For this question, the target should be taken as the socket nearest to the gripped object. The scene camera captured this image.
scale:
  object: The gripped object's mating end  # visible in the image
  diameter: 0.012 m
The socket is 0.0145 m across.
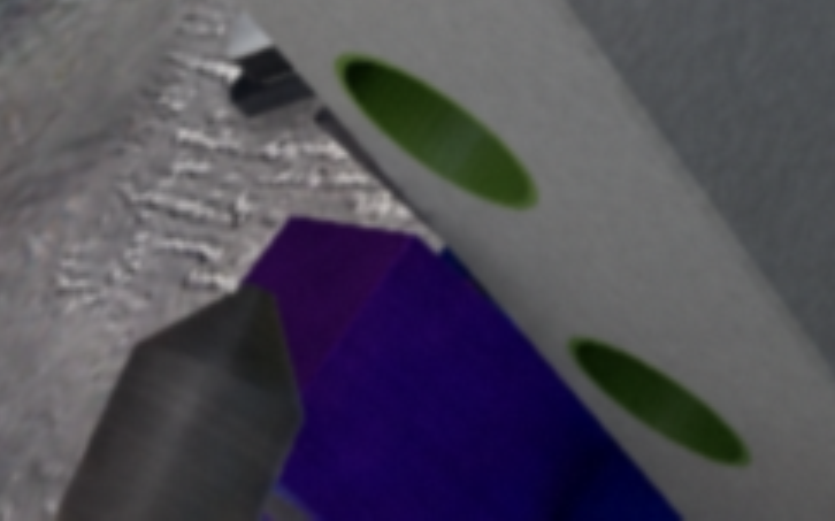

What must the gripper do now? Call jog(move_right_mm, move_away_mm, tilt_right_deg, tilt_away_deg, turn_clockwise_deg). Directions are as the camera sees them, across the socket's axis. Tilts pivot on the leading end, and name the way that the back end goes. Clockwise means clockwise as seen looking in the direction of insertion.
jog(3.2, -9.1, -13, -2, 0)

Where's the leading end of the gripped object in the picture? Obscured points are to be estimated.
(260, 289)

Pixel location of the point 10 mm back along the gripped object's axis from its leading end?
(195, 434)

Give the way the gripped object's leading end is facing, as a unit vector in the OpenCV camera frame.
[0.36, -0.85, 0.39]

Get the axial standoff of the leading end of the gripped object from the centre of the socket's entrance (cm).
1.30 cm

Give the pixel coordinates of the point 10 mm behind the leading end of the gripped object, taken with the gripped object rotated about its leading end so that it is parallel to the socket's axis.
(165, 416)

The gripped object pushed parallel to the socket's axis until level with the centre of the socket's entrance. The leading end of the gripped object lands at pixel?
(374, 134)
